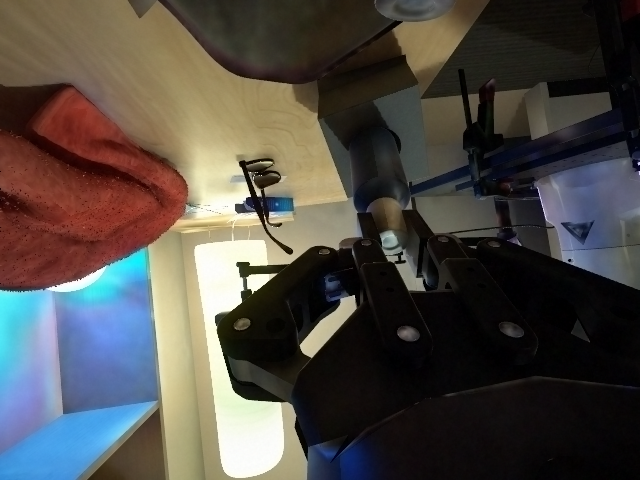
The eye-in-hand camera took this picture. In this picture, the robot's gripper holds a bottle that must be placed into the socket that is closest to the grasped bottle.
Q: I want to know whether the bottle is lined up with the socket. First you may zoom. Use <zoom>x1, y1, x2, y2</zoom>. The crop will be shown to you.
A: <zoom>320, 70, 520, 270</zoom>
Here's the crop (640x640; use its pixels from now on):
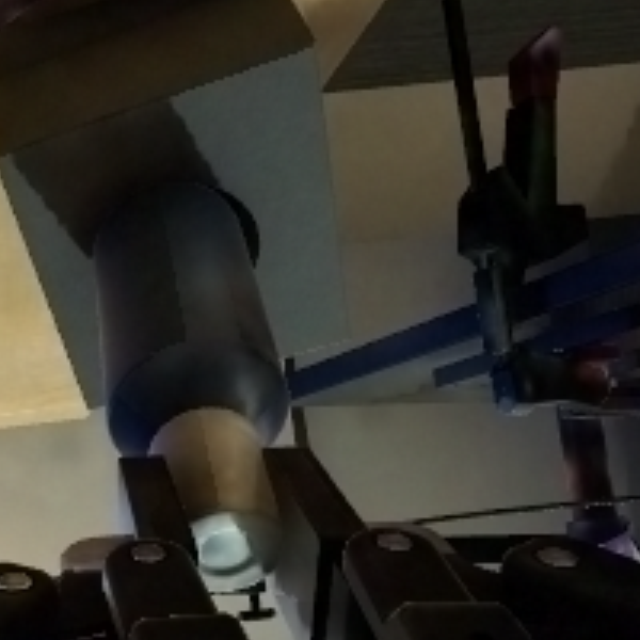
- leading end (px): [165, 246]
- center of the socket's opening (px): [180, 257]
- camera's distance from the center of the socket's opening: 25.3 cm
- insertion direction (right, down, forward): [0.02, -0.72, 0.69]
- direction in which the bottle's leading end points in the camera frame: [0.01, -0.71, 0.70]
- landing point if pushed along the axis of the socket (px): [164, 240]

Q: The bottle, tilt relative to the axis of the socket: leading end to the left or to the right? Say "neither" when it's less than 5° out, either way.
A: neither

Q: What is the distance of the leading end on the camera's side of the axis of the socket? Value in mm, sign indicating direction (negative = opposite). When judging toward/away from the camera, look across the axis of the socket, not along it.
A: 5.8

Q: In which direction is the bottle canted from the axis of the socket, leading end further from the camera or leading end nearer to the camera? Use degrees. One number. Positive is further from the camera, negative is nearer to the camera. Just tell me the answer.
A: 1

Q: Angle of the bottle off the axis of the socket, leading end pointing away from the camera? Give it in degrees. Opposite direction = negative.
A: 1
